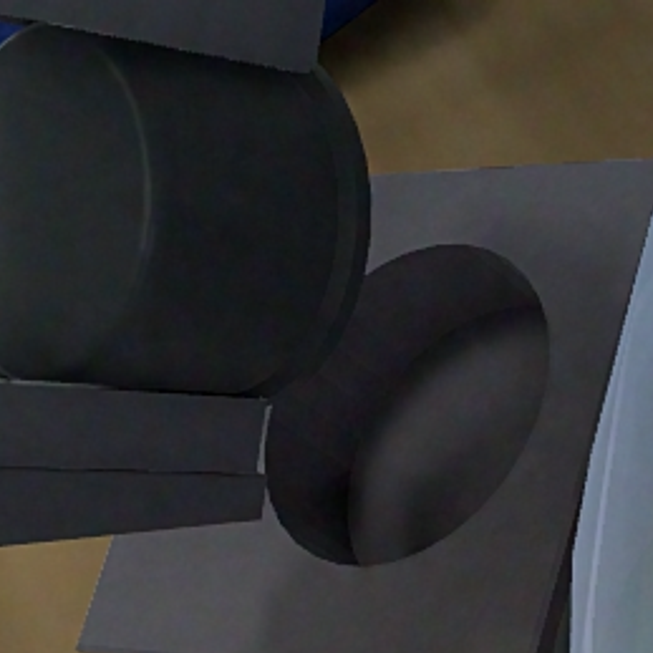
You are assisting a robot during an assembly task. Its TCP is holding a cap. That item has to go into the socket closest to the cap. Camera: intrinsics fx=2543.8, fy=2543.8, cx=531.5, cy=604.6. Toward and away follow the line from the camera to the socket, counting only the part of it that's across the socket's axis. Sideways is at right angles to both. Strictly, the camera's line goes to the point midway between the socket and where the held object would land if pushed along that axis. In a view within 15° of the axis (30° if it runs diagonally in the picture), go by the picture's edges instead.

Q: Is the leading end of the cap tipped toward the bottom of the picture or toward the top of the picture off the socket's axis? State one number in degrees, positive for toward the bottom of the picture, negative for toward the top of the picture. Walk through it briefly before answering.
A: Leading end at (239, 225)
20 mm back along its center line: (83, 208)
If it were straight, that would be at (105, 126)
The difference has a component of 78.9 px toward the bottom of the picture
At about 10.46 px/mm, that's 78.9 / 10.46 = 7.5 mm
Its rear end leans asin(7.5 / 20) = 22° that way, so its leading end points toward the top of the picture
Answer: -22
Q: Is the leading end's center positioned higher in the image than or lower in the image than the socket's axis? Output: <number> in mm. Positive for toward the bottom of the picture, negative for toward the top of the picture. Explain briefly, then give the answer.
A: Leading end at (239, 225), socket at (402, 402)
Gap along the axis ≈ 31.8 mm
Pushed straight in, it lands at (422, 359)
Its miss has a component of 46.3 px toward the top of the picture
Scale that way ≈ 9.03 px/mm
Offset = 46.3 / 9.03 = 5.1 mm
Answer: -5.1
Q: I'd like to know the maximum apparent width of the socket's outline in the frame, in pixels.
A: 353
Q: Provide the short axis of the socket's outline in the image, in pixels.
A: 245
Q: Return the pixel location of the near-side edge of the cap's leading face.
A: (358, 298)
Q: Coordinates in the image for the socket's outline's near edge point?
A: (506, 478)
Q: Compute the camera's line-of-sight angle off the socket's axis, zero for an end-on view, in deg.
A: 46
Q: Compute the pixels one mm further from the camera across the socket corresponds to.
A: 6.3
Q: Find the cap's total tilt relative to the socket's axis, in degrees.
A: 23
